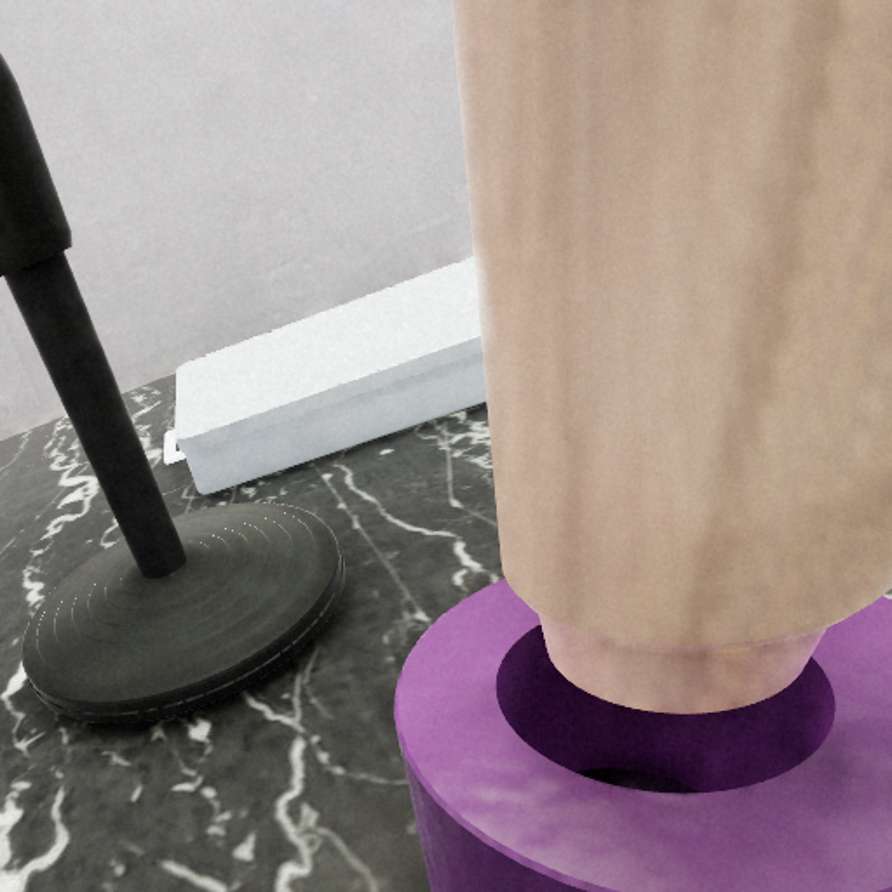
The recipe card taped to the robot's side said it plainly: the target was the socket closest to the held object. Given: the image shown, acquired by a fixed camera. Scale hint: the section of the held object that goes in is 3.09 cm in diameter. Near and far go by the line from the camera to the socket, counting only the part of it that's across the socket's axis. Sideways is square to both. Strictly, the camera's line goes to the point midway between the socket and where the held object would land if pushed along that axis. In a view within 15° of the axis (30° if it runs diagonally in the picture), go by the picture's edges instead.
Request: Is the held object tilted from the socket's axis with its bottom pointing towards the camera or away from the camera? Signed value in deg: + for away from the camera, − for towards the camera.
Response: -0.9
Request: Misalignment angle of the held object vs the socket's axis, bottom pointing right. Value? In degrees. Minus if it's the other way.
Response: +0.5
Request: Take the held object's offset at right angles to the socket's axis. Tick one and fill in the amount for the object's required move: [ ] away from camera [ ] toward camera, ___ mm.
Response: Away from camera, 2.3 mm
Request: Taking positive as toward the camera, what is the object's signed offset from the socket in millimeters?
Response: +2.3 mm
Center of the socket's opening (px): [646, 682]
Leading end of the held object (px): [664, 646]
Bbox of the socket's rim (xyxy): [496, 599, 835, 793]
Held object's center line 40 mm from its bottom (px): [719, 189]
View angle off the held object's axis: 51.2°
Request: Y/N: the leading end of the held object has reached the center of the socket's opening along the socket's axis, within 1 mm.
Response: No
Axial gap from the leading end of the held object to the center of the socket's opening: 7.5 mm
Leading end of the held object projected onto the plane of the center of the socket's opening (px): [658, 697]
